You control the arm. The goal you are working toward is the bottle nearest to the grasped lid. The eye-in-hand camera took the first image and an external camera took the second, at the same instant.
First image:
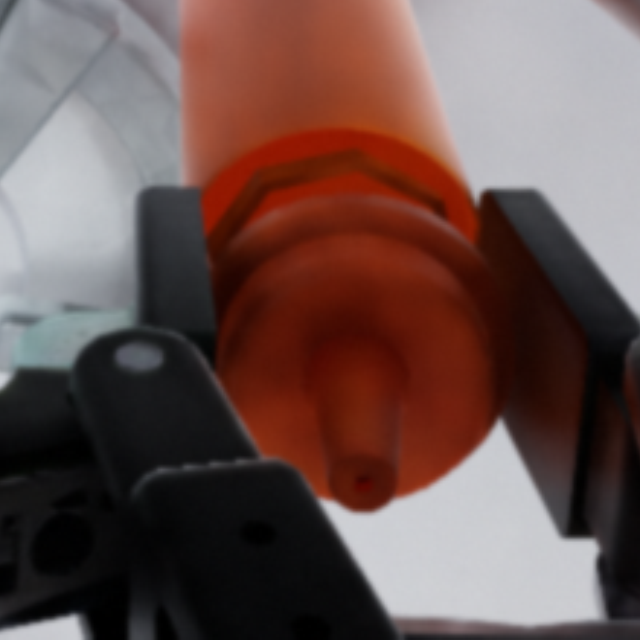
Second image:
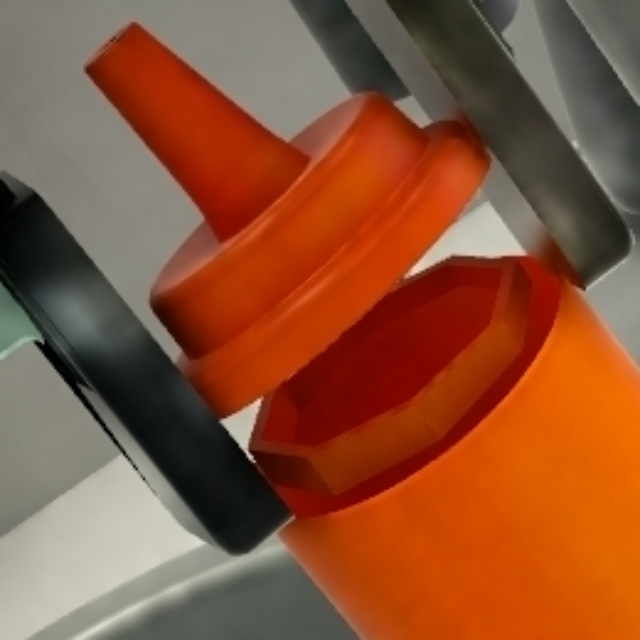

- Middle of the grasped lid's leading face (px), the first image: (348,338)
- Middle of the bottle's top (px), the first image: (333,271)
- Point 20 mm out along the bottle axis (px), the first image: (365,380)
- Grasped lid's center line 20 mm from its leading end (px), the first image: (368,423)
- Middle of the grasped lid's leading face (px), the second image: (350,292)
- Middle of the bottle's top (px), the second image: (380,355)
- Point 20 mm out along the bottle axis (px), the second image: (259,182)
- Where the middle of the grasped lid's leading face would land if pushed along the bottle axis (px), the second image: (397,360)
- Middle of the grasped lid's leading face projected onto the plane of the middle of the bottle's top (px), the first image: (336,297)

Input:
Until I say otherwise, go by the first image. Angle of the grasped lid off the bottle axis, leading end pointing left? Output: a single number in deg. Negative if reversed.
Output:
-1

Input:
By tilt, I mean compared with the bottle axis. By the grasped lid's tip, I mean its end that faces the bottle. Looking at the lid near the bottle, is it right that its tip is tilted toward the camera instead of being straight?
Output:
No

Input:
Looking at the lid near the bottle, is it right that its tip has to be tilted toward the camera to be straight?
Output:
Yes

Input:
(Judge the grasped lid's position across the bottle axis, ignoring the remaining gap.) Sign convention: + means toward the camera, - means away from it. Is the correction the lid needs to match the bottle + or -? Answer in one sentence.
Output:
The correction is +.
